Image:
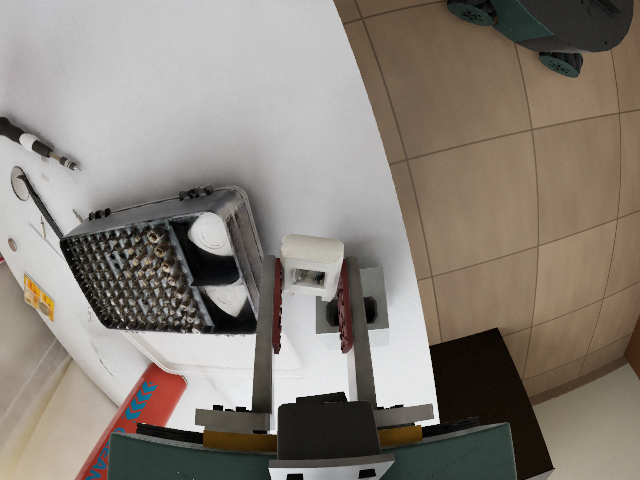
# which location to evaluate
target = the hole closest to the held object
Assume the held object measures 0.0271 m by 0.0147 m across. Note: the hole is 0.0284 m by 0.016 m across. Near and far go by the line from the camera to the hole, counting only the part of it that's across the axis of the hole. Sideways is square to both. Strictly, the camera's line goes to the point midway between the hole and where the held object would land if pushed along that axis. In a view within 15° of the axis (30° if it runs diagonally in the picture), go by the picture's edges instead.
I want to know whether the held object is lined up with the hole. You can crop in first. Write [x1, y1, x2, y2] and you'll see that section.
[220, 200, 400, 380]
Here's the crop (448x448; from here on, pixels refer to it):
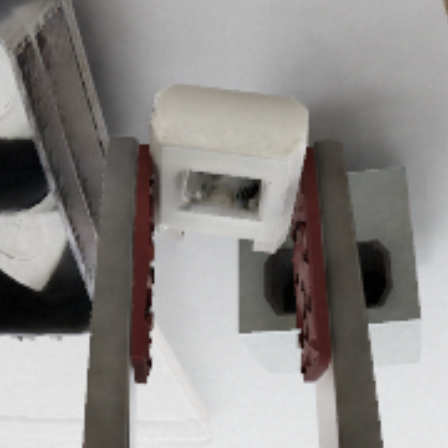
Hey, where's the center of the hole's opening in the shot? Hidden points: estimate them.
(327, 277)
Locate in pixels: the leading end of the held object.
(220, 226)
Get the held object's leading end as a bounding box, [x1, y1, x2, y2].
[152, 196, 286, 257]
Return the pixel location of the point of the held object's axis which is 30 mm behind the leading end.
(228, 130)
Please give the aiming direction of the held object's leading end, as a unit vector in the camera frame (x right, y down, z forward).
[-0.07, 0.68, 0.73]
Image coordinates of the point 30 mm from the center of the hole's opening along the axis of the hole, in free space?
(312, 230)
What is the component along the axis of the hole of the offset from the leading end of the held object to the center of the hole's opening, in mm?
37.5 mm
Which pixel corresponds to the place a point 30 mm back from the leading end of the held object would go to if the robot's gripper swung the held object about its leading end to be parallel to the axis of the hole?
(180, 156)
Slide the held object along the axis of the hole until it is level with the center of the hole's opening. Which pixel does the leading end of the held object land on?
(254, 285)
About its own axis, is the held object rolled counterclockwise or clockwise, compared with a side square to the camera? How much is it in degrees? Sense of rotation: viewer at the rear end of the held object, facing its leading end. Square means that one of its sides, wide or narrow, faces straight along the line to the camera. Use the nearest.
clockwise, 3°
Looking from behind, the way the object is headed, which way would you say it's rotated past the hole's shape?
Clockwise.
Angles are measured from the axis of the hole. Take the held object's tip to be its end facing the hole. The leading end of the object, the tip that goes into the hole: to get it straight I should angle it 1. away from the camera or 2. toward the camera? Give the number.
1
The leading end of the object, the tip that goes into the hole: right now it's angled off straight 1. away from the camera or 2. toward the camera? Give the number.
2
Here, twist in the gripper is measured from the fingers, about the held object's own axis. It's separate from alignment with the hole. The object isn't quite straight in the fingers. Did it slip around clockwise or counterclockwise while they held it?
It slipped around clockwise, 9 degrees.
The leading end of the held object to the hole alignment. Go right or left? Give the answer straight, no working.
right
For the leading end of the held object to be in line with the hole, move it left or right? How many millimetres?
right, 17.1 mm
